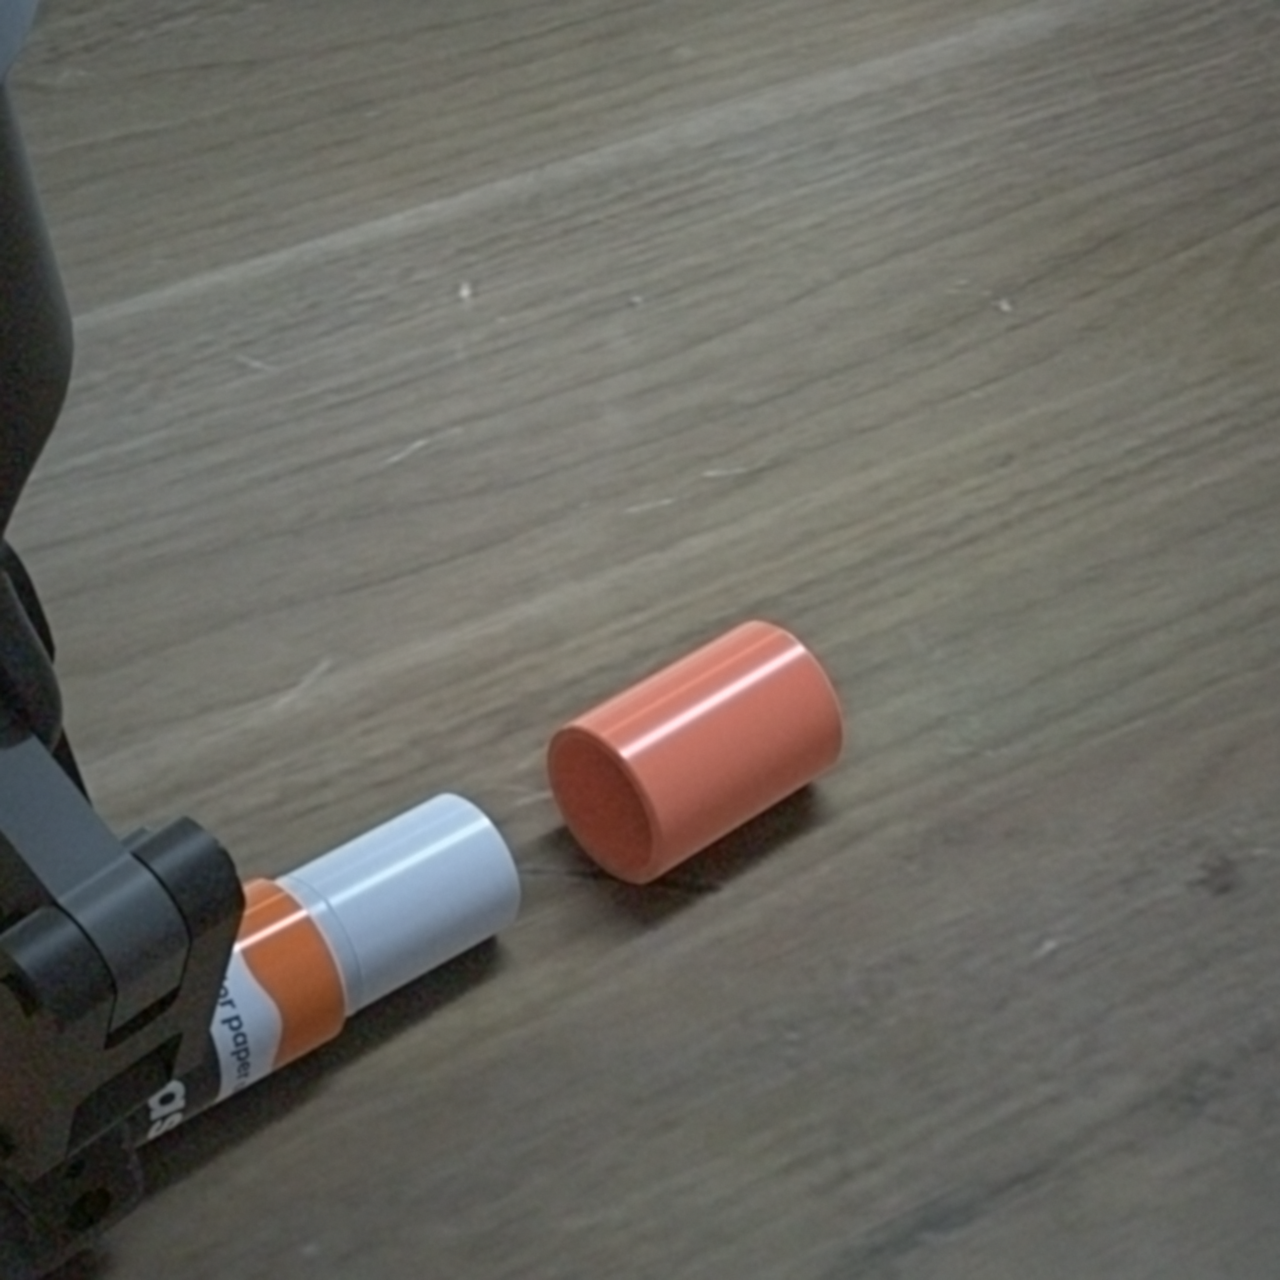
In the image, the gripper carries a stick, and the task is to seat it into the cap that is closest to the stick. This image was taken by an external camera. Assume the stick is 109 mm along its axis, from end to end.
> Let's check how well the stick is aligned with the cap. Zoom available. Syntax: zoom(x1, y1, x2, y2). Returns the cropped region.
zoom(130, 580, 740, 1190)
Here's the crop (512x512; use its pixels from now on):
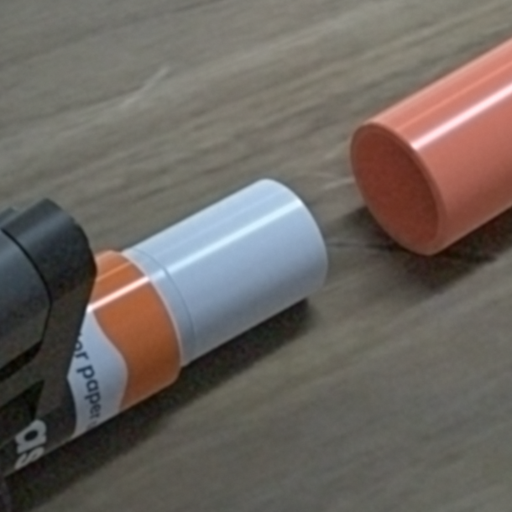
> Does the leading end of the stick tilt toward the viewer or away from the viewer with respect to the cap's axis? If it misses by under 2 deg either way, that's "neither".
away
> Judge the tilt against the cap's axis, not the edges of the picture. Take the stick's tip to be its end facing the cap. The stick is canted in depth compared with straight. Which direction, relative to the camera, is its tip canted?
Away from the camera
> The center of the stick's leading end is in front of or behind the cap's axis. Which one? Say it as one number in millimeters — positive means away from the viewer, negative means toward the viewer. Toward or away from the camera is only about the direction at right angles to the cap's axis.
5.0
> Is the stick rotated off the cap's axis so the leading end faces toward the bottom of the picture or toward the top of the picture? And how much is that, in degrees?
2 deg down
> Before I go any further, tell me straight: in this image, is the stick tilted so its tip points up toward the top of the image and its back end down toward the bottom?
No
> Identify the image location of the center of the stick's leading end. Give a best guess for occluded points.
(288, 235)
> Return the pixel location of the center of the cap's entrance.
(396, 189)
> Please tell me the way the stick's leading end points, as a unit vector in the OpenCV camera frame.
[0.75, -0.38, 0.54]
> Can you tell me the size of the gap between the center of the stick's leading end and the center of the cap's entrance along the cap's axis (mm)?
19.4
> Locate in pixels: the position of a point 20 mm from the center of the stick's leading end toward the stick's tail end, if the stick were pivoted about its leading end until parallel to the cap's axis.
(193, 291)
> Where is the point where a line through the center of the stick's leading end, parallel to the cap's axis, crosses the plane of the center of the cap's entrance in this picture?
(376, 183)
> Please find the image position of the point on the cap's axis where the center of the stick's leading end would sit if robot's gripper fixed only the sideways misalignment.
(308, 242)
